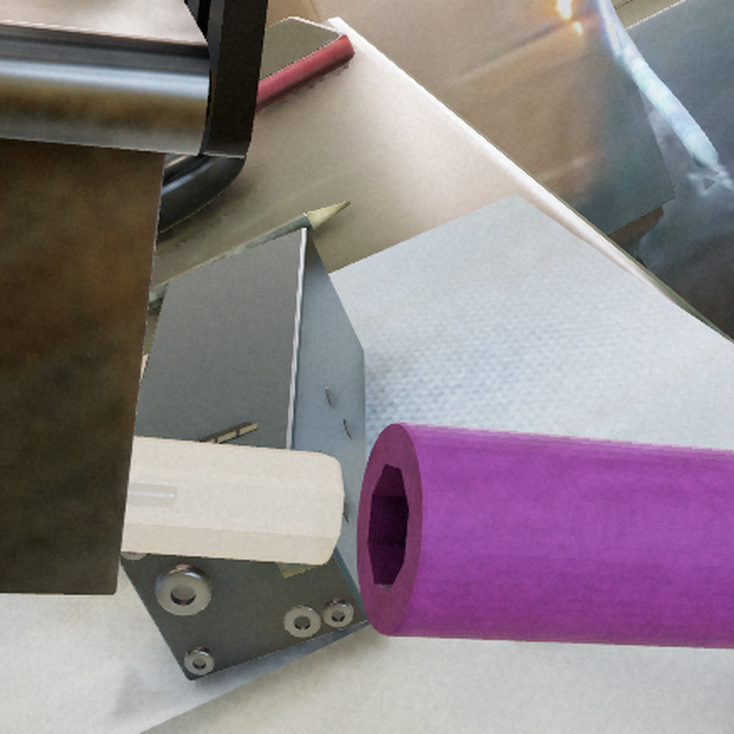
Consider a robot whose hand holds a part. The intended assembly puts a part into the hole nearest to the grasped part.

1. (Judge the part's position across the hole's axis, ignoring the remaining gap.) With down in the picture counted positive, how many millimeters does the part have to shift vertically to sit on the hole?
2 mm
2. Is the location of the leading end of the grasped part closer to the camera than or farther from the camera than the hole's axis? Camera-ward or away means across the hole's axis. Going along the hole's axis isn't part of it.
Farther
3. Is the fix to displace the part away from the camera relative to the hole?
No
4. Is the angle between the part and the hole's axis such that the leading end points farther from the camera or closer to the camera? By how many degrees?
Closer, 2 degrees
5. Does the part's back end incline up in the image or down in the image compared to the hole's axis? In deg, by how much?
Up, 1 degree
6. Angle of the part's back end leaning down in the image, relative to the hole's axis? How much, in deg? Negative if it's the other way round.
-1
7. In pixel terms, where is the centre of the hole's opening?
(387, 527)
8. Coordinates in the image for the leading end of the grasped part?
(332, 508)
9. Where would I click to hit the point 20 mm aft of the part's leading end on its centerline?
(190, 497)
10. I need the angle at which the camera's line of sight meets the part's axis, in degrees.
75 degrees
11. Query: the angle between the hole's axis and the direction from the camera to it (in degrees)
72 degrees
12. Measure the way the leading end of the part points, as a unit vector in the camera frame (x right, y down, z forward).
[0.96, 0.12, 0.26]
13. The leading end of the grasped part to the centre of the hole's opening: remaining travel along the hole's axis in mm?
7 mm
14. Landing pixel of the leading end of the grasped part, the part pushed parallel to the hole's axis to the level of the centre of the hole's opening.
(382, 512)
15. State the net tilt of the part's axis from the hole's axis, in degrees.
2 degrees
